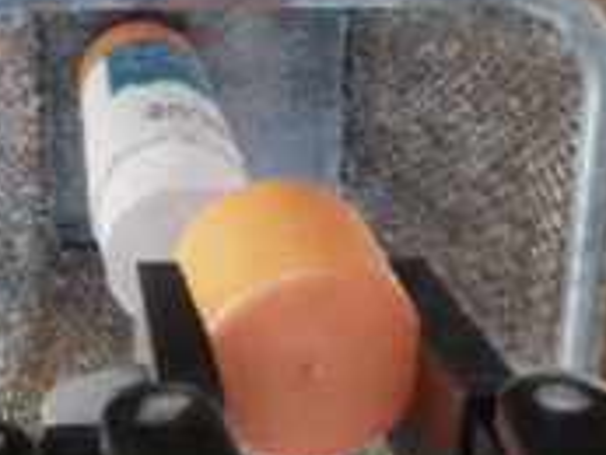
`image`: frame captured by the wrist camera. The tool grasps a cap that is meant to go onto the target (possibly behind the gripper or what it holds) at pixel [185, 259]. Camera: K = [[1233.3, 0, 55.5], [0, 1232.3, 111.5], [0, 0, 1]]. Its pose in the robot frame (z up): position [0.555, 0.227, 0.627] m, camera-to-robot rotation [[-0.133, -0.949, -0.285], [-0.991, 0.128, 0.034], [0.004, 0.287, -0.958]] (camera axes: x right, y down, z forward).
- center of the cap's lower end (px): (273, 271)
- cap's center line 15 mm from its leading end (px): (296, 329)
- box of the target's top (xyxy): [105, 183, 265, 331]
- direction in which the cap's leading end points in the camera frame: [-0.03, -0.35, 0.94]
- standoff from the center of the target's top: 15.0 mm
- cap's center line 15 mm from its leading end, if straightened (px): (294, 321)
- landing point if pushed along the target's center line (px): (255, 229)

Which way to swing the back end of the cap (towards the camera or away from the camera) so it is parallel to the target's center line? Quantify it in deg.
4 deg towards

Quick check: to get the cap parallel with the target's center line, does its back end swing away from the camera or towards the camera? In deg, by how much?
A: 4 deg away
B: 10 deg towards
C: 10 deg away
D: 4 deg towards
D

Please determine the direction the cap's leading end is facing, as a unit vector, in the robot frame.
[0.07, 0.01, -1.00]

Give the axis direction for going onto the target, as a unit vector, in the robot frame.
[0.00, 0.00, -1.00]

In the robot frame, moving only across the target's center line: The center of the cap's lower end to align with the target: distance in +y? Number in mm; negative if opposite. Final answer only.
10.8

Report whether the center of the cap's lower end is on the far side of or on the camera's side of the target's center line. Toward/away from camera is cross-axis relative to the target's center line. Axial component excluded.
camera's side

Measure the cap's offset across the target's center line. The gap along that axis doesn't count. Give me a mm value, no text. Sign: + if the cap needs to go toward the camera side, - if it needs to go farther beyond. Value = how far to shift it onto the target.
-1.0
